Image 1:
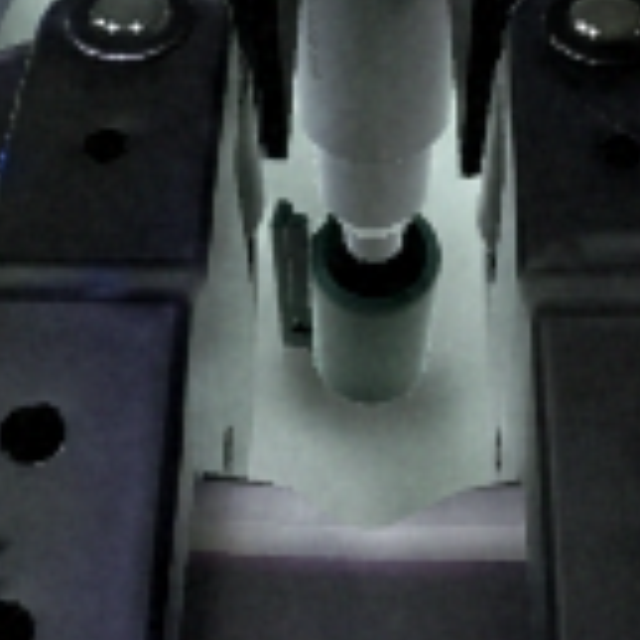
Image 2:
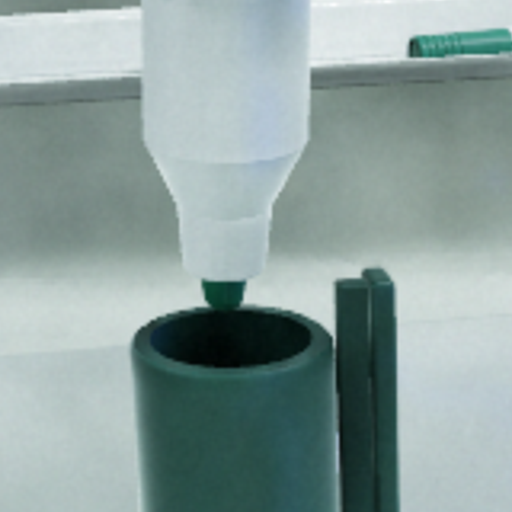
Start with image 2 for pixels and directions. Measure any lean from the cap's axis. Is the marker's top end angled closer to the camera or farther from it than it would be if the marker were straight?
It's angled closer to the camera.

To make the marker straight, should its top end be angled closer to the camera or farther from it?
It should be angled farther from the camera.

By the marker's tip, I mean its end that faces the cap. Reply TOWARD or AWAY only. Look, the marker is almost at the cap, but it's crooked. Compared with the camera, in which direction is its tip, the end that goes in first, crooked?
AWAY

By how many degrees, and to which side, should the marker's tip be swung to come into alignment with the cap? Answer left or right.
2 degrees, right

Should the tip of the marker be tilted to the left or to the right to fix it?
The tip should be tilted to the right.

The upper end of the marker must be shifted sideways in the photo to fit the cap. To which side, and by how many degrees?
Left, 2°

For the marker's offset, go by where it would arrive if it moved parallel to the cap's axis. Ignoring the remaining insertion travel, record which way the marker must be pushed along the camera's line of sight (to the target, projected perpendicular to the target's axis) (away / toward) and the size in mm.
Toward, 2.0 mm

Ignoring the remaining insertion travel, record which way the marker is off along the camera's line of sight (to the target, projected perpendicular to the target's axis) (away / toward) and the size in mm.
Away, 2.0 mm

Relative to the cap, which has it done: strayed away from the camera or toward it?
away
